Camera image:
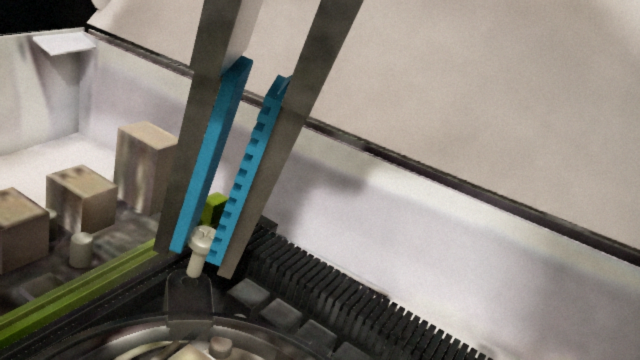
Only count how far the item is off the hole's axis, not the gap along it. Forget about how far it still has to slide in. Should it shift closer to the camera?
Yes
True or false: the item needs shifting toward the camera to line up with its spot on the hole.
True
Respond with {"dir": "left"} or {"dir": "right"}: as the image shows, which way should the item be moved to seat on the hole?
{"dir": "left"}
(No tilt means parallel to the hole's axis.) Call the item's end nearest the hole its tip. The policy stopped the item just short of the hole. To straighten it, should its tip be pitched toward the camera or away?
Its tip should be pitched toward the camera.
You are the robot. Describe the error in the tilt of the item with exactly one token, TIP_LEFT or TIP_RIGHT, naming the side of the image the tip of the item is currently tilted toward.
TIP_LEFT
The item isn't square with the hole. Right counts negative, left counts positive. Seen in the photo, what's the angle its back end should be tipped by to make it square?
5°
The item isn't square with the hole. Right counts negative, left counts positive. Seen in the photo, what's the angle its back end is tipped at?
-5°
